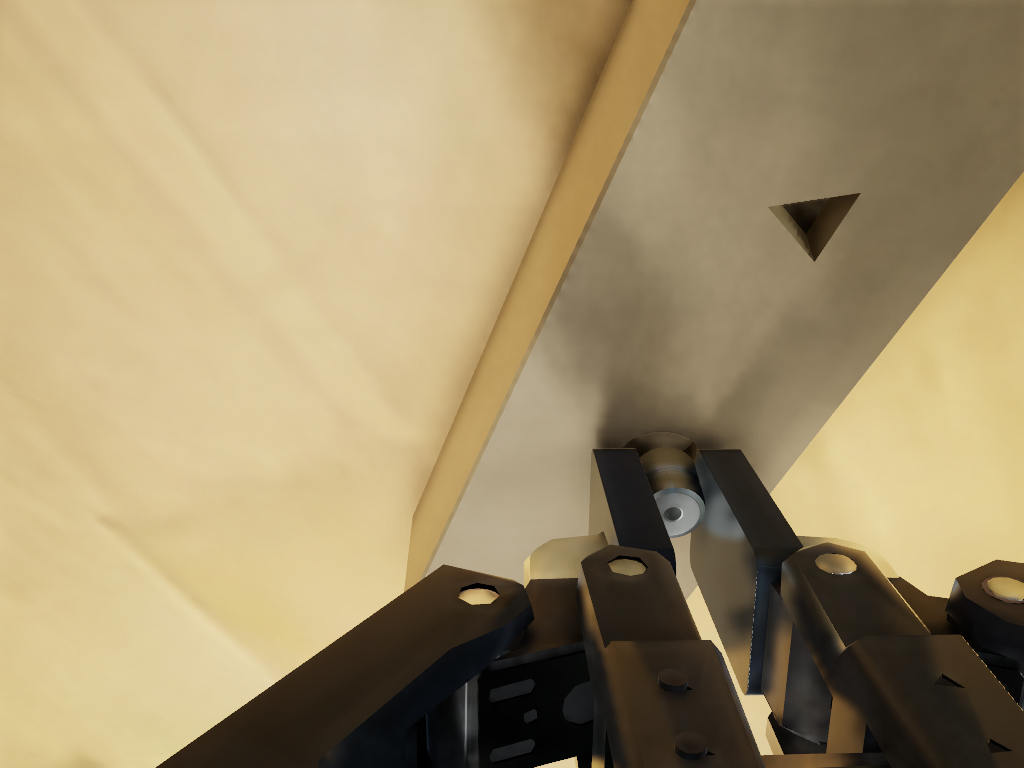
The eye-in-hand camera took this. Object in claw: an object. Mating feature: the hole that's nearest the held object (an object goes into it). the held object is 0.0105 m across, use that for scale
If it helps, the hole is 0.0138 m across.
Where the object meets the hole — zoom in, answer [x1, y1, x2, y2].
[580, 390, 730, 540]
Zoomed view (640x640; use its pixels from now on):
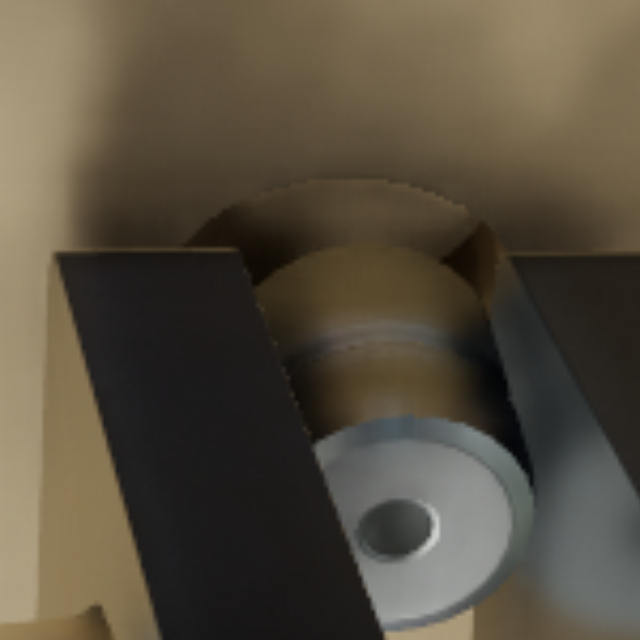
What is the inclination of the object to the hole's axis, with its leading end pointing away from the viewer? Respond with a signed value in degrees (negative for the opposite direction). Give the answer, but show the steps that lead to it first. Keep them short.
If it were straight, the object would be seen about 49° from end-on
It's seen about 37° from end-on
Its back end leans 49 - 37 = 12° toward the viewer, so its leading end points away from the viewer
=> +12
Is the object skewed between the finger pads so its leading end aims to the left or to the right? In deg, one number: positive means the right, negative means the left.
0
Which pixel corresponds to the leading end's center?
(355, 351)
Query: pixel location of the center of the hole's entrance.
(336, 301)
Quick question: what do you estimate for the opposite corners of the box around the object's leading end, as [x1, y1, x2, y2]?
[218, 238, 491, 460]
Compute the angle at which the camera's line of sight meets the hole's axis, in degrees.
48 degrees
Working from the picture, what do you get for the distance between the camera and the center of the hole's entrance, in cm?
17.6 cm
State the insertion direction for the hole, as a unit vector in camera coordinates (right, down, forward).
[0.02, -0.69, 0.72]
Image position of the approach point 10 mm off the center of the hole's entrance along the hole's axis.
(357, 501)
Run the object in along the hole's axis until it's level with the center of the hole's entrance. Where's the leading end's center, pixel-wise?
(349, 297)
